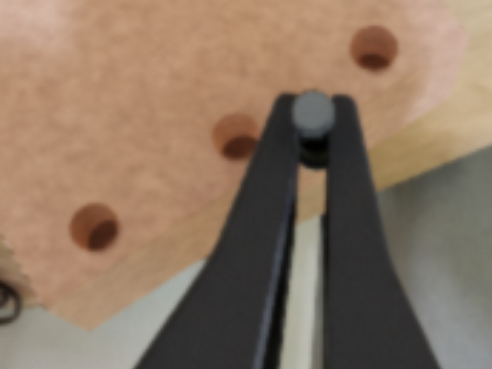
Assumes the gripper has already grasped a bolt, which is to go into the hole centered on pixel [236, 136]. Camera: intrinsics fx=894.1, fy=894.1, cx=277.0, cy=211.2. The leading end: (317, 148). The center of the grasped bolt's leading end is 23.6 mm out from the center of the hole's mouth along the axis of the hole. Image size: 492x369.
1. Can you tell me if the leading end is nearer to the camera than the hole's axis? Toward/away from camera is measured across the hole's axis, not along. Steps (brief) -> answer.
Leading end at (317, 148), hole at (236, 136)
Gap along the axis ≈ 23.6 mm
Pushed straight in, it lands at (319, 185)
Its miss has a component of 66.1 px nearer to the camera
Scale that way ≈ 4.56 px/mm
Offset = 66.1 / 4.56 = 14.5 mm
Answer: Yes

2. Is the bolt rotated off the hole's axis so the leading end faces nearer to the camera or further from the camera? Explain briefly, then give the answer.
If it were straight, the bolt would be seen about 19° from end-on
It's seen about 7° from end-on
Its back end leans 19 - 7 = 12° nearer to the camera, so its leading end points further from the camera
Answer: Further
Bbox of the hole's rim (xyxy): [211, 112, 260, 159]
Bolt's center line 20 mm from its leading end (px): (315, 132)
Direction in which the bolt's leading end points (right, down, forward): [0.06, 0.06, 1.00]
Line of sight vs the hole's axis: 21°
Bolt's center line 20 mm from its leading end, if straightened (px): (313, 107)
